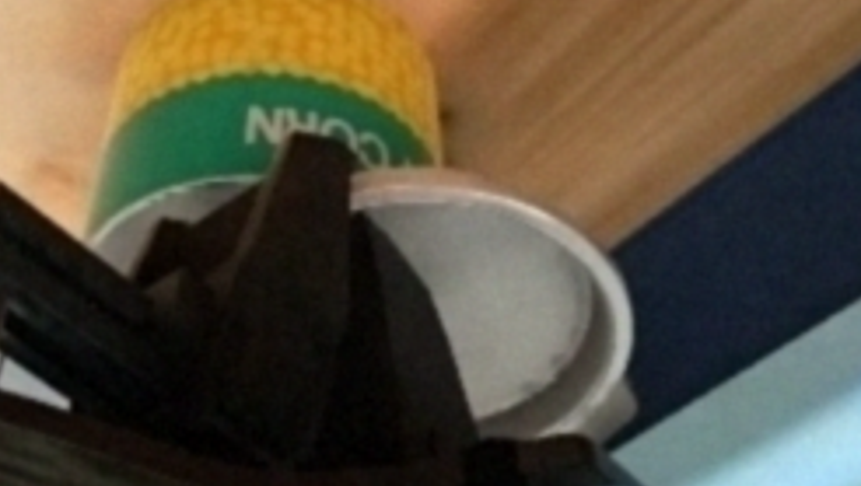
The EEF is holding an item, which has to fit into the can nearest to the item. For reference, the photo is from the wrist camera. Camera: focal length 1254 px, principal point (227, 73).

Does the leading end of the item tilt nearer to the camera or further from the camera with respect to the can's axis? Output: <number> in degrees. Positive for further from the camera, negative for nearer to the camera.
+4
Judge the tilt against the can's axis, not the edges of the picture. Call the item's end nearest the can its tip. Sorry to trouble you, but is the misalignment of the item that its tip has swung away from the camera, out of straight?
Yes
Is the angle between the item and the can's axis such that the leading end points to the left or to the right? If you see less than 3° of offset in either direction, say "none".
none
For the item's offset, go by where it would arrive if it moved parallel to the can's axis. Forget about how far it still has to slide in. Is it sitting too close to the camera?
Yes
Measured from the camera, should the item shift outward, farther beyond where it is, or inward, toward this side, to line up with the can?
Outward
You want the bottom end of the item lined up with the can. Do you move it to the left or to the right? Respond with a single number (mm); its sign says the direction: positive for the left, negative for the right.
+22.8
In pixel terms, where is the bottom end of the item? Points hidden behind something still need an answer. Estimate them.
(409, 303)
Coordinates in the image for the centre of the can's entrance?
(260, 314)
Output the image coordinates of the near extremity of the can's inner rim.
(254, 183)
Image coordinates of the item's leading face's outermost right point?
(594, 305)
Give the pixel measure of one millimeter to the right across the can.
6.3
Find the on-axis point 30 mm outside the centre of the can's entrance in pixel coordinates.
(249, 482)
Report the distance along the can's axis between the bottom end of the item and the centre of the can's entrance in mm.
3.4 mm
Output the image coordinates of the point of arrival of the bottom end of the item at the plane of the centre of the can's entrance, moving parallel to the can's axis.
(408, 285)
